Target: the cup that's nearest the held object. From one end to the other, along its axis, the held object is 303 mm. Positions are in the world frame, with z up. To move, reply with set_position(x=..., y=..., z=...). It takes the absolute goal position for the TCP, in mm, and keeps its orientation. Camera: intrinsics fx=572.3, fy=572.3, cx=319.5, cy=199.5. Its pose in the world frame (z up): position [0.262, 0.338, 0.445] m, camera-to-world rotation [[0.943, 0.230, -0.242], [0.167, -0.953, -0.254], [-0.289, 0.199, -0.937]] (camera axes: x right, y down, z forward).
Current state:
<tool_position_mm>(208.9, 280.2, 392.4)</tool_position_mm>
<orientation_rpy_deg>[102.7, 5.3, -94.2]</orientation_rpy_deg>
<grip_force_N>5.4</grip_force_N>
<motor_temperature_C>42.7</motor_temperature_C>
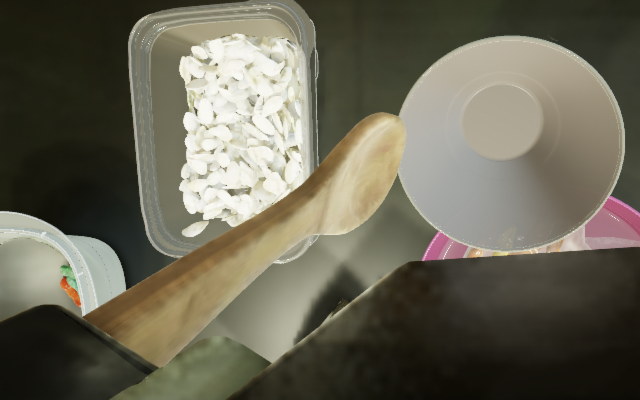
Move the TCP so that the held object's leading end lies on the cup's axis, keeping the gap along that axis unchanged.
set_position(x=254.6, y=292.8, z=392.4)
